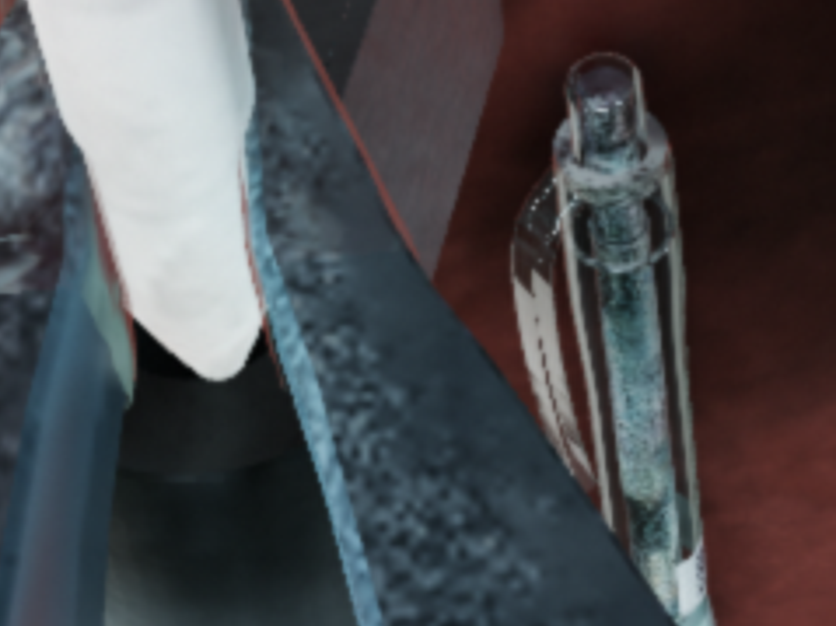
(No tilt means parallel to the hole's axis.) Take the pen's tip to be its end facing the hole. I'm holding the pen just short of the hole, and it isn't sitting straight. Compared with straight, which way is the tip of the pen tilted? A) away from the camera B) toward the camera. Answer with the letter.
A

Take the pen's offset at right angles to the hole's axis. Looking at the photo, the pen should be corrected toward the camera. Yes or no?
No
